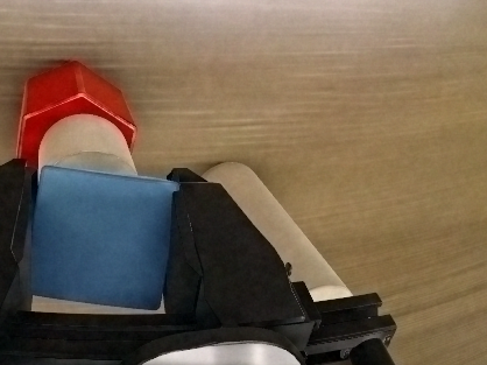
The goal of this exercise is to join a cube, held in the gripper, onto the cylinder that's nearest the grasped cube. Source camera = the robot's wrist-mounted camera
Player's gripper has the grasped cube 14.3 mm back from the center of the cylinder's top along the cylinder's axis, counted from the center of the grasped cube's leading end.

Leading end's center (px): (96, 223)
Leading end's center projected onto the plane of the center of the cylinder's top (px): (91, 196)
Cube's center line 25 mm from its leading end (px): (99, 238)
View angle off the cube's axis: 7.2 degrees
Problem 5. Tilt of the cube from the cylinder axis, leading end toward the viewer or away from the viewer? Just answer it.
Away
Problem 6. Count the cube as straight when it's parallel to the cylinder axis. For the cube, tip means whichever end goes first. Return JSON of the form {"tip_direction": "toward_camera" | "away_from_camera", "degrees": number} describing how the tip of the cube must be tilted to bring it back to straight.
{"tip_direction": "toward_camera", "degrees": 25.6}
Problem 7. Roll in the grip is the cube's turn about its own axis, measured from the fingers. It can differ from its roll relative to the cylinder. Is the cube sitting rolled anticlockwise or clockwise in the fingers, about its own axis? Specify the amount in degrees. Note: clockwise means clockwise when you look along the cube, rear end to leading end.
Clockwise, 6.6 degrees
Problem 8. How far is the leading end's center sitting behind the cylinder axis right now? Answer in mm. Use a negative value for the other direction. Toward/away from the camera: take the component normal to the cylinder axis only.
-0.4
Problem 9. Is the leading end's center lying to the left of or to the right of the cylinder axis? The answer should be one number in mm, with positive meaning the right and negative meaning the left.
0.6
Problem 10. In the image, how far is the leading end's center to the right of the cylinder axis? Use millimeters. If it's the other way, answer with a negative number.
0.6
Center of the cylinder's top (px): (90, 198)
